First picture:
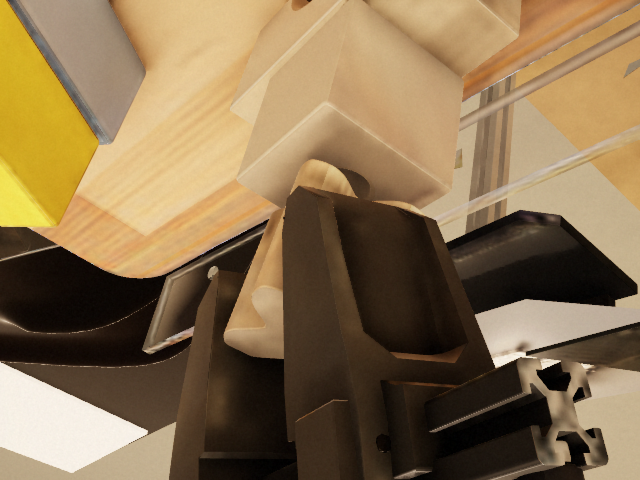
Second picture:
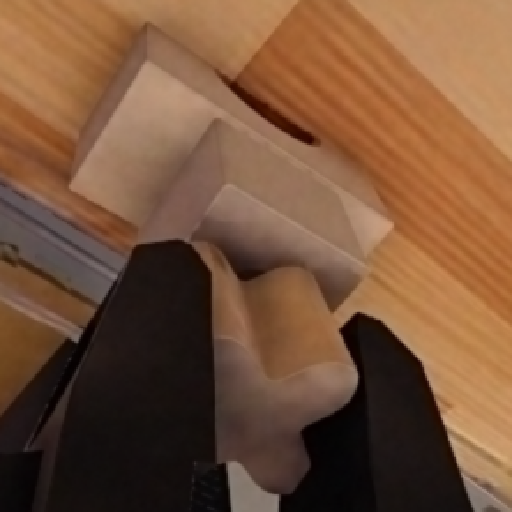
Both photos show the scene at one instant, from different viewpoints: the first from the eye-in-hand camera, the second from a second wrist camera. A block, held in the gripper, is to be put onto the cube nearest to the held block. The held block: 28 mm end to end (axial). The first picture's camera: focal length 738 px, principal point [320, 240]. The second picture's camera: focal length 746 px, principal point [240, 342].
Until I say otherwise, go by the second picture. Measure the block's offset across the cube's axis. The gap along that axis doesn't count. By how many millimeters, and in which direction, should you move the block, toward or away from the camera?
1.2 mm toward the camera
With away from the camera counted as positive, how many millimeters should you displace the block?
-1.2 mm
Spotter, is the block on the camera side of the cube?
No
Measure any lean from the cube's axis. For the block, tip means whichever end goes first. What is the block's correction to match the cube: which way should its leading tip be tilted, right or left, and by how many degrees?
Right, 3 degrees
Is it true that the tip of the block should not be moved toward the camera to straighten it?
No
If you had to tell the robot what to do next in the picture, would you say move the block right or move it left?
I'd say move it right.
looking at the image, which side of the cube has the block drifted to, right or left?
left
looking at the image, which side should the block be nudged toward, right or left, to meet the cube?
right
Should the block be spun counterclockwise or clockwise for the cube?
Clockwise
